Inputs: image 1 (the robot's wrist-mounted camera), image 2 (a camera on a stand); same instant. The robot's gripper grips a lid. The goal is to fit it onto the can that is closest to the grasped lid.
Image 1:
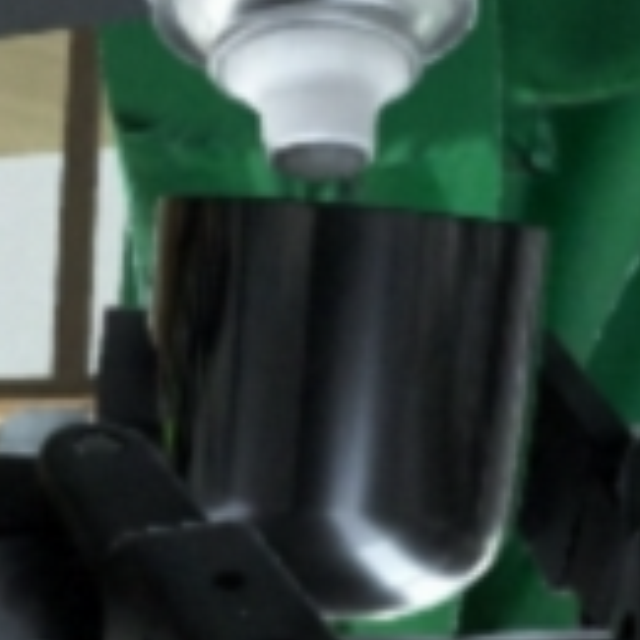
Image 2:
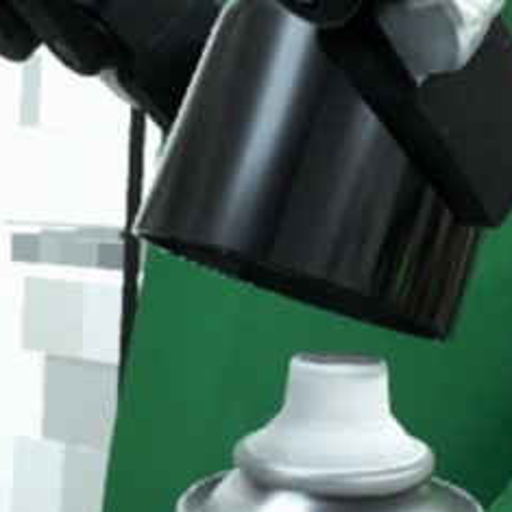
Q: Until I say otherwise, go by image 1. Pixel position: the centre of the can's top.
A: [320, 162]
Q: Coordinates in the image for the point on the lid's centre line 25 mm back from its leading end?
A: [337, 401]
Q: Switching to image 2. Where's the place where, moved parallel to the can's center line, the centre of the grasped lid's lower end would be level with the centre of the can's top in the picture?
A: [290, 357]
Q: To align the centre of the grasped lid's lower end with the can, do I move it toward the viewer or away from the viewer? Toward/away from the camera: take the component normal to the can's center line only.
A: Away
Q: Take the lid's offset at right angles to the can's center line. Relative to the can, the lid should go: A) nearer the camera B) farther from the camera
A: B
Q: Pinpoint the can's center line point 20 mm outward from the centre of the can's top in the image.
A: [344, 234]
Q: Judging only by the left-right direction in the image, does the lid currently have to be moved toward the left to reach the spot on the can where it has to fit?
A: No
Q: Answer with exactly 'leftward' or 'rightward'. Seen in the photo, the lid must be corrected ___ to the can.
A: rightward
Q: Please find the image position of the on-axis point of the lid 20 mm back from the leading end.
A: [333, 173]
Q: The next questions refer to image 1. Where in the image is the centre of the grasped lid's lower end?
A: [355, 216]
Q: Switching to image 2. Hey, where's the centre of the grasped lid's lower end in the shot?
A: [293, 289]
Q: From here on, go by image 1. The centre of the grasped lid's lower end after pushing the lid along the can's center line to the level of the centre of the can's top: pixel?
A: [352, 142]
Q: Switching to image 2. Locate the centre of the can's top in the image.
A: [338, 357]
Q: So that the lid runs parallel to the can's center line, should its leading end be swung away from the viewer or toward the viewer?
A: Away
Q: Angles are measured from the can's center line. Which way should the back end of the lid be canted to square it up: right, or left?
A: It should be canted left.
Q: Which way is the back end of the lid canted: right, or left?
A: It's canted right.
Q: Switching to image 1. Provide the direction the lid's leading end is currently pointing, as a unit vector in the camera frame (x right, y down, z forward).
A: [0.10, -0.99, 0.05]
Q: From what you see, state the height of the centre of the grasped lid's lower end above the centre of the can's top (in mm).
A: 10.9
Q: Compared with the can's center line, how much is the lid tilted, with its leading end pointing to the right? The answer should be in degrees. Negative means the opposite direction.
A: 7
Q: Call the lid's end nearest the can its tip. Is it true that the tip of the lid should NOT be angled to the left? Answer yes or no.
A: no
